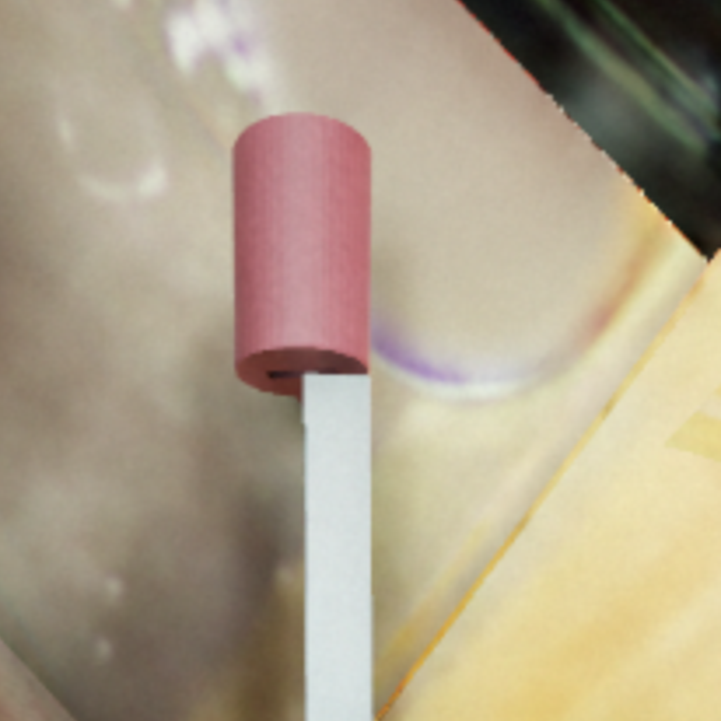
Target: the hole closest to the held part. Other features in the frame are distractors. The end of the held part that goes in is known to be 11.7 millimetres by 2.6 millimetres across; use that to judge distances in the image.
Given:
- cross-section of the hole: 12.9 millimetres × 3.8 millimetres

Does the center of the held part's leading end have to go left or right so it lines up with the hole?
left
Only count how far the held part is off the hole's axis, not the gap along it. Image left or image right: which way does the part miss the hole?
Image right
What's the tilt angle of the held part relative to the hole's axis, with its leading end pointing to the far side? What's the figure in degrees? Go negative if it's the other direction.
10
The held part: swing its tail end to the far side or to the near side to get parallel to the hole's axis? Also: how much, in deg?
10° to the far side
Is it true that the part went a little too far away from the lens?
No
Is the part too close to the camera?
Yes.
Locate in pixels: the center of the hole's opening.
[302, 373]
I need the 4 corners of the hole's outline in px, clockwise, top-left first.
[265, 371], [335, 368], [338, 375], [270, 379]
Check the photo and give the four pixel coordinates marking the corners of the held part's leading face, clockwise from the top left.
[303, 372], [370, 374], [368, 382], [303, 380]
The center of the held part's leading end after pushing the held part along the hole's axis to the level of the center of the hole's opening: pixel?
[336, 363]
